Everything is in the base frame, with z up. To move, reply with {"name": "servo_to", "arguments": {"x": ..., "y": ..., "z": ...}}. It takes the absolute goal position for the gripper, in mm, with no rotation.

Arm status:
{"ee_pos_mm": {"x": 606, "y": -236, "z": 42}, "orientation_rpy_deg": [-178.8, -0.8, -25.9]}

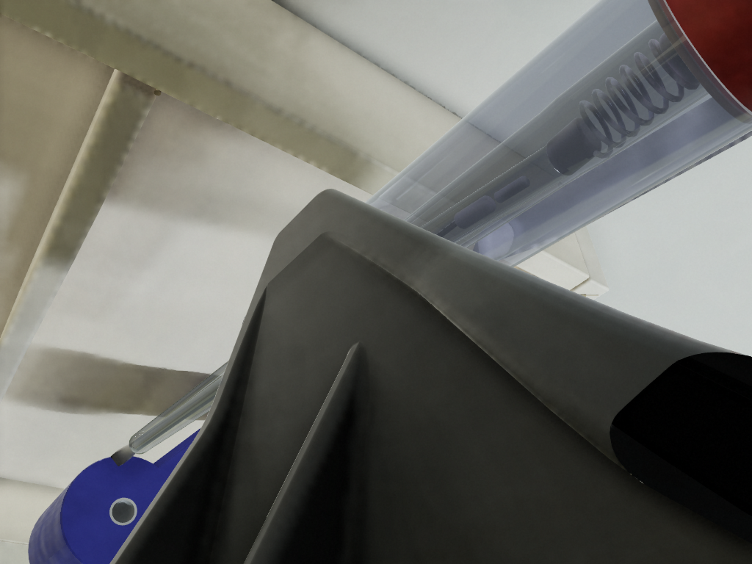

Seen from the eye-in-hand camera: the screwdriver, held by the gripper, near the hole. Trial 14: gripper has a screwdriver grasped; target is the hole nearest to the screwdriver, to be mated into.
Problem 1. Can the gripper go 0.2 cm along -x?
{"name": "servo_to", "arguments": {"x": 604, "y": -236, "z": 42}}
